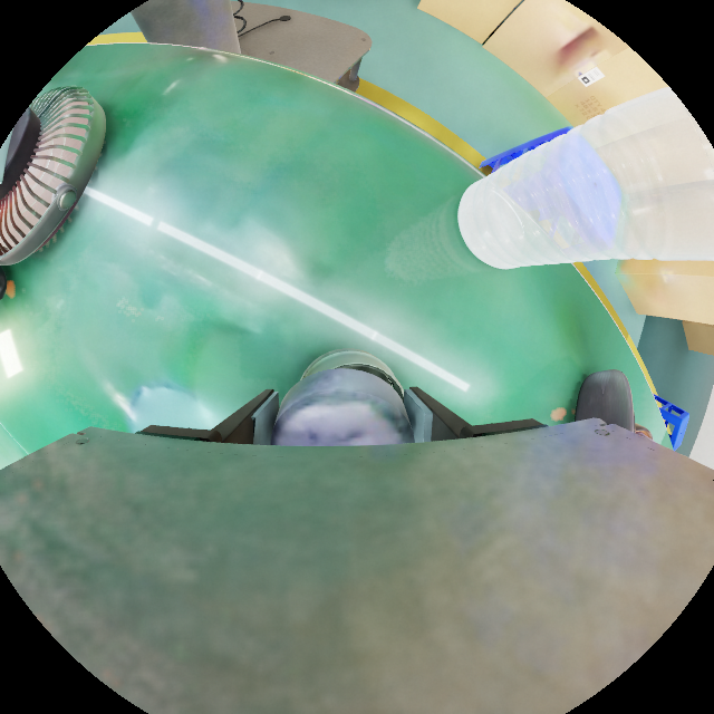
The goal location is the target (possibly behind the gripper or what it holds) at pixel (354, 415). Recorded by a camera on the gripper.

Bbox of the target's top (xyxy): [299, 361, 407, 462]
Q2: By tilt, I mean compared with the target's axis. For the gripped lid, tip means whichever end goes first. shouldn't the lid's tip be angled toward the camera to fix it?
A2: no
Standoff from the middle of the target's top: 12.8 mm
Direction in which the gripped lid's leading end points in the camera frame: [-0.05, -0.42, 0.91]
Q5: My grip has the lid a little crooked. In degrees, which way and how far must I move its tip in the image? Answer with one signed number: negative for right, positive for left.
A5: 10.9°
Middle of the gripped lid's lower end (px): x=342, y=426
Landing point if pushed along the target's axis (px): x=339, y=416
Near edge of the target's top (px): x=336, y=364
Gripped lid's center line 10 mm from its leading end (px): x=342, y=439
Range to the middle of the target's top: 15.1 cm
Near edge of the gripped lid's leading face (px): x=318, y=371
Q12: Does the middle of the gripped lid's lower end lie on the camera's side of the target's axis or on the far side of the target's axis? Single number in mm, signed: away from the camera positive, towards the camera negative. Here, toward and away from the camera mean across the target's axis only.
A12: -2.7
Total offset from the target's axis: 8.2 mm
